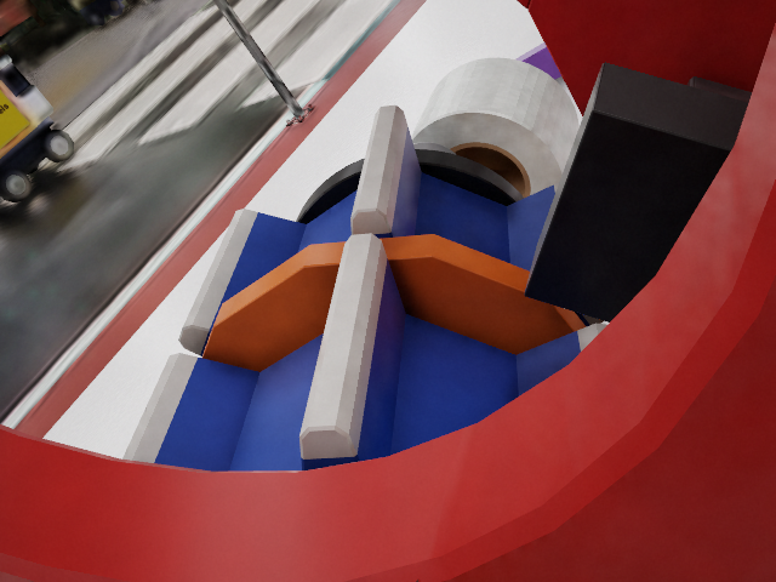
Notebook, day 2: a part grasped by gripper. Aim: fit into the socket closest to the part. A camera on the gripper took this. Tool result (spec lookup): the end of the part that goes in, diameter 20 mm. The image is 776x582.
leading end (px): (426, 176)
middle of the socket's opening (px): (481, 184)
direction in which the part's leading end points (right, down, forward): [0.08, -0.55, 0.83]
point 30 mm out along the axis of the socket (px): (452, 266)
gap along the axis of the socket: 0.39 cm
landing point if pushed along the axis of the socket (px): (430, 166)
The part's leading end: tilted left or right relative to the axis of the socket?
left
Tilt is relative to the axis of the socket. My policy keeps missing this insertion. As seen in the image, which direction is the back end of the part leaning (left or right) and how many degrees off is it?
Right, 8 degrees
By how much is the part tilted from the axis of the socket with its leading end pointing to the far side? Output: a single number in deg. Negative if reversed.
12
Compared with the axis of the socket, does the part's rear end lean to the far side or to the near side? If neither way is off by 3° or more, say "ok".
near side
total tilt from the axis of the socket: 15°
